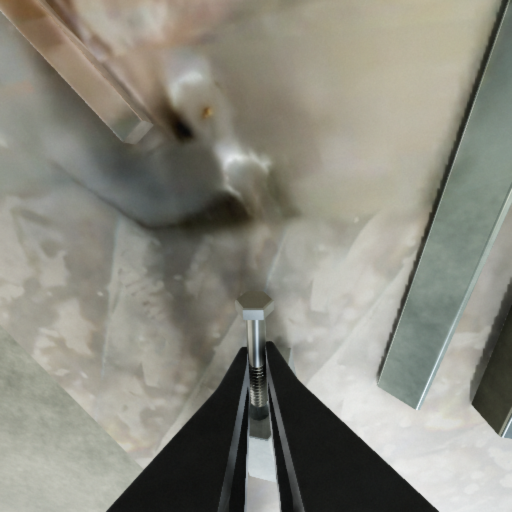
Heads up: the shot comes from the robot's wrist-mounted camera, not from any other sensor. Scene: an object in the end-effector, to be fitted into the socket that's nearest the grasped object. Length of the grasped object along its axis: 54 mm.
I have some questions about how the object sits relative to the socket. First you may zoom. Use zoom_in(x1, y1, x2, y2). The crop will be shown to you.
zoom_in(210, 330, 310, 430)
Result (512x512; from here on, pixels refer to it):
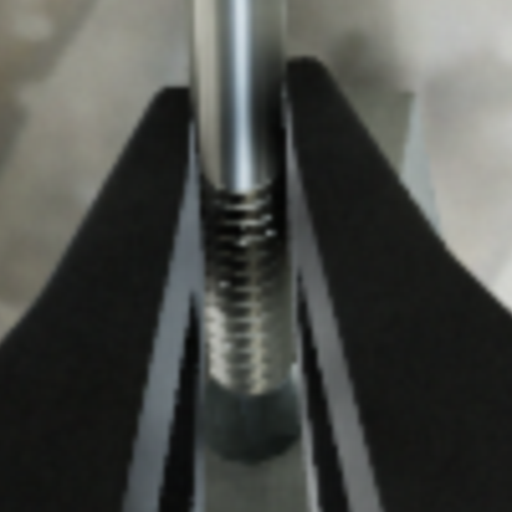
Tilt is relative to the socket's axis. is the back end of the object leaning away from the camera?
no
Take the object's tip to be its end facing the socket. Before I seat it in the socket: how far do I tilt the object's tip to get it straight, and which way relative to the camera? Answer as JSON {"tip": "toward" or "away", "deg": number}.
{"tip": "toward", "deg": 4}
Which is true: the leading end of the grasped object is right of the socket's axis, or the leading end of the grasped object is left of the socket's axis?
Right
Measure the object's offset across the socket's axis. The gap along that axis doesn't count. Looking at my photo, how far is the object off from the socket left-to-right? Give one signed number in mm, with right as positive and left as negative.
+0.7 mm
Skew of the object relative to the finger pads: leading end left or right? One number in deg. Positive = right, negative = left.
0
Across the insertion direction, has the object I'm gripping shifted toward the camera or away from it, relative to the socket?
It has shifted away from the camera.
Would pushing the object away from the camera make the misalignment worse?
Yes
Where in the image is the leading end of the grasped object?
(251, 361)
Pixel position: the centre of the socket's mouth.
(255, 406)
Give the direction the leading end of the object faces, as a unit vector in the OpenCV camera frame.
[0.04, 0.93, 0.37]
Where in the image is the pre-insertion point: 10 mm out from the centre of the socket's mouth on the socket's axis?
(232, 324)
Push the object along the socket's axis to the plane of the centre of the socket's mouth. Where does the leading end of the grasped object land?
(258, 385)
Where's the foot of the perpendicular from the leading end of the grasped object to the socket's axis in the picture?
(248, 382)
